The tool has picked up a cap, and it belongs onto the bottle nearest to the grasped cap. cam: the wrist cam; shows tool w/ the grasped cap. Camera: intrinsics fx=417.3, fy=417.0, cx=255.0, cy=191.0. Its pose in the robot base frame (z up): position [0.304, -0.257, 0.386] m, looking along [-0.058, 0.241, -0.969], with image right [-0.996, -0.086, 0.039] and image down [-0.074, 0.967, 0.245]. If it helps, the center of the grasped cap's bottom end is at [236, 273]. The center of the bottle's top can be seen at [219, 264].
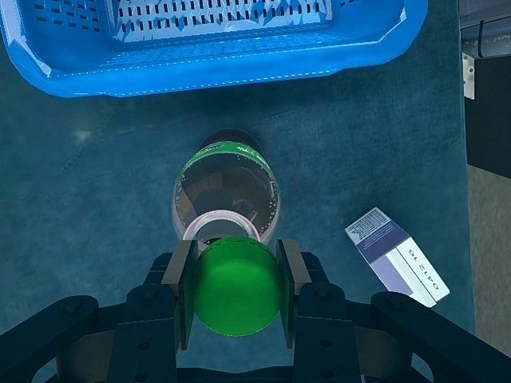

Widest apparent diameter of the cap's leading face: 85 px
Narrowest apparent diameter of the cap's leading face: 73 px
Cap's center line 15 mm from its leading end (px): [237, 297]
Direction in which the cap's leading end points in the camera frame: [-0.05, -0.34, 0.94]
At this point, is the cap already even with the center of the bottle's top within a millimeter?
No
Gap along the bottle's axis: 8.5 mm
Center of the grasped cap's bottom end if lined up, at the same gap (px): [218, 274]
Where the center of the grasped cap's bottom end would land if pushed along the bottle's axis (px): [237, 264]
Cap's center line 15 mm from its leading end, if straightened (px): [236, 293]
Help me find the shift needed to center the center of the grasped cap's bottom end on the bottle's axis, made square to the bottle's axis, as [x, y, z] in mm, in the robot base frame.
[6.6, 0.5, 0.0]
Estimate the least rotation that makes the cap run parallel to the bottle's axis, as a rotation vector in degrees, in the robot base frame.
[6, 1, 0]
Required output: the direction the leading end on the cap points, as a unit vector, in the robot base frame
[0.02, -0.10, -1.00]
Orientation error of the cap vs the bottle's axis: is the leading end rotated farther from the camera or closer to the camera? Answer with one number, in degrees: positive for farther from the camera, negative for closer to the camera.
-5.6
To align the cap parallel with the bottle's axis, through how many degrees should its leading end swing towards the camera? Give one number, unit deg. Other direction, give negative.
-5.6
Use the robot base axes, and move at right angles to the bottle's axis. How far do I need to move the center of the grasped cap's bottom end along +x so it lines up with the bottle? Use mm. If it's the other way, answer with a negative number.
6.6
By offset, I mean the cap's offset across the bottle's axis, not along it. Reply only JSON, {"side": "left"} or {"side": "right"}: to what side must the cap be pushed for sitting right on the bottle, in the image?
{"side": "left"}
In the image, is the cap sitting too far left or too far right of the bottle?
Right
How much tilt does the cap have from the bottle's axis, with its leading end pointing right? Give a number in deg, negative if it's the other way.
-0.8
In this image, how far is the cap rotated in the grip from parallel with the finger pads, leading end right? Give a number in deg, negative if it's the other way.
-0.6
